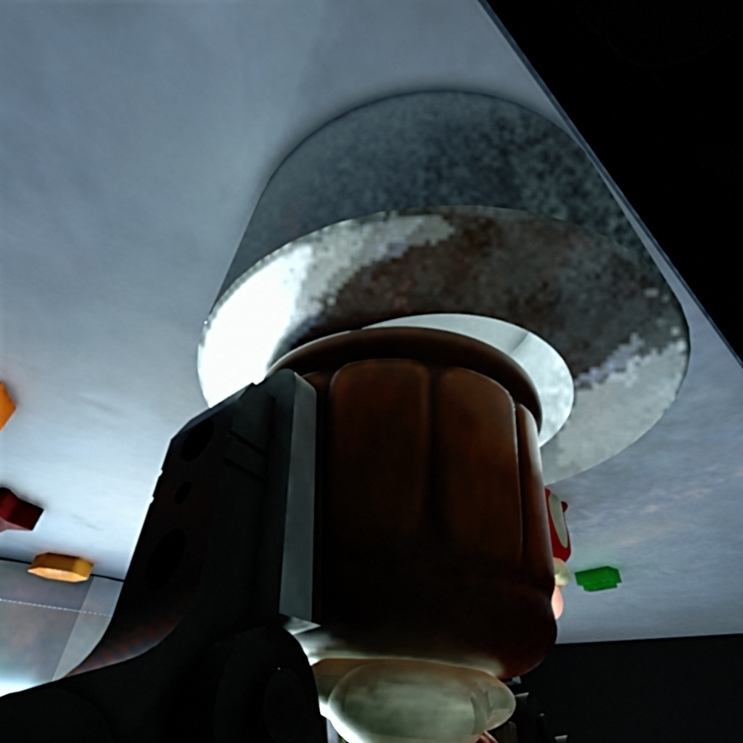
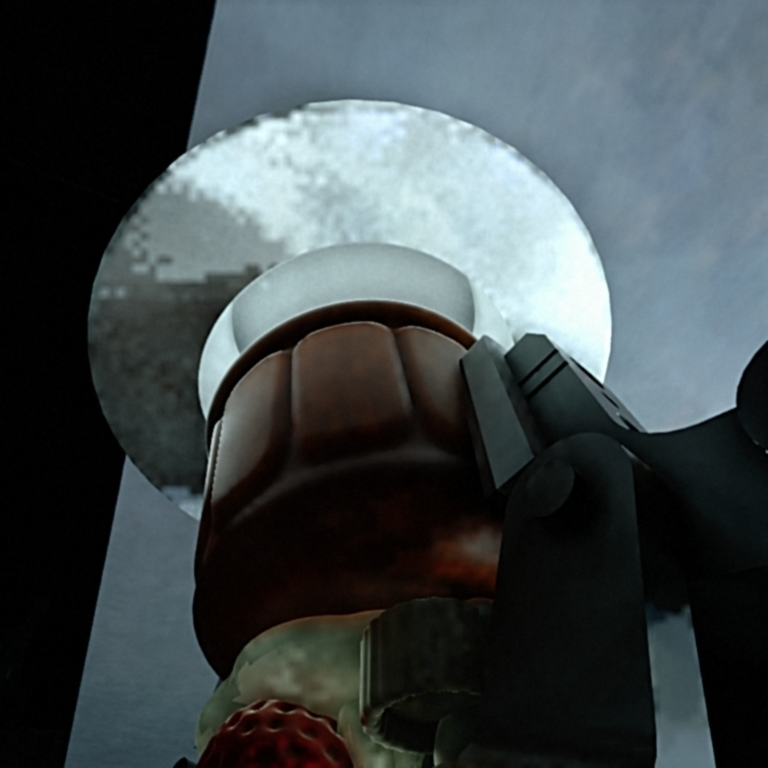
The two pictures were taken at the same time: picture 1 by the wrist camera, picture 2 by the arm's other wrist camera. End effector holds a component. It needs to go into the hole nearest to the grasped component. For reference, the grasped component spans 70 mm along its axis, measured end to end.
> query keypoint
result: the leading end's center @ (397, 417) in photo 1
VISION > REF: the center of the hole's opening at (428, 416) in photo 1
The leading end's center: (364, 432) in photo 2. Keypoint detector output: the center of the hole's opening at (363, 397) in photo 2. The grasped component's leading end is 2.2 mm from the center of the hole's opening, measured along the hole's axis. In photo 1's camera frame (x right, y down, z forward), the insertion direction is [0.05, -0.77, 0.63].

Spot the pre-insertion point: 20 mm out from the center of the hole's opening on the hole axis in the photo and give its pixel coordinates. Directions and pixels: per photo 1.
(431, 496)
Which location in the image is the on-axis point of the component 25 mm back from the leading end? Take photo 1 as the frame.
(393, 526)
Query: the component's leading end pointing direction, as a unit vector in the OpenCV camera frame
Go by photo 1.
[0.07, -0.79, 0.61]
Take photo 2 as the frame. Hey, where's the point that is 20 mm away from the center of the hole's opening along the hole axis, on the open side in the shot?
(369, 459)
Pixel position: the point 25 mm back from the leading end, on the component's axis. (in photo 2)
(377, 522)
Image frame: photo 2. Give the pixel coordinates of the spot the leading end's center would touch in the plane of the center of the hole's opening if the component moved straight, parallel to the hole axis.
(363, 426)
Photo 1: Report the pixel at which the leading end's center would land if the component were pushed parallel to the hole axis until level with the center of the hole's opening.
(398, 409)
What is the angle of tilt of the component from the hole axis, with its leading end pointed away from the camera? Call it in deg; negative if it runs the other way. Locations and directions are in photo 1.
-2
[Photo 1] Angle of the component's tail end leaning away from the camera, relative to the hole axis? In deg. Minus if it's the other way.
2
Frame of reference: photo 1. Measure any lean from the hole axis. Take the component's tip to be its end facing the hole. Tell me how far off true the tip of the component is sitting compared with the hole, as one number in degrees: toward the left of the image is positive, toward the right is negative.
-2°
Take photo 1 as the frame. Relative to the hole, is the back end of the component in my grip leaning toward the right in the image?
No
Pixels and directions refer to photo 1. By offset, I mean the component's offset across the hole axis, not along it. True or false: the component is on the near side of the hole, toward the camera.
True
